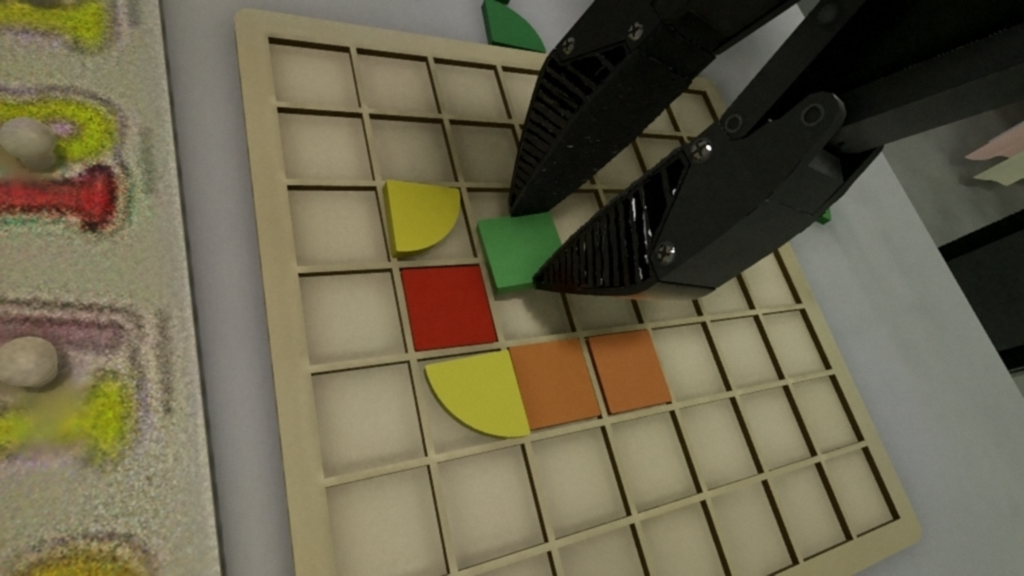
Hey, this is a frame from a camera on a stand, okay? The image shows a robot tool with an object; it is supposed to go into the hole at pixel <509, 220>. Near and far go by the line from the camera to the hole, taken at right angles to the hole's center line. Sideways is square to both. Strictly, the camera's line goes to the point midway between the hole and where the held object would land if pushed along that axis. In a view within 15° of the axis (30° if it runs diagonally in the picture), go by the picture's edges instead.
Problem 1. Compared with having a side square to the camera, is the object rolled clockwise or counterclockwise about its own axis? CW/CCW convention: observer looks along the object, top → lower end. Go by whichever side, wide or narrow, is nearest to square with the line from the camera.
Counterclockwise

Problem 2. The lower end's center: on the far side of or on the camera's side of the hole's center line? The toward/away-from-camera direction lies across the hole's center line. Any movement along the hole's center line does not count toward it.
Camera's side

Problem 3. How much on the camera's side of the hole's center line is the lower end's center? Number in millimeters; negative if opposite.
+12

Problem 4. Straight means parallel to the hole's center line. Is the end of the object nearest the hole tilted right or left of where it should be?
right
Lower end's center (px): [522, 254]
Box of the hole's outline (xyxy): [465, 187, 553, 257]
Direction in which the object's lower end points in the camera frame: [-0.17, 0.47, 0.86]
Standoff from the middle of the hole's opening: 5 mm
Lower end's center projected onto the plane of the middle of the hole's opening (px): [516, 261]
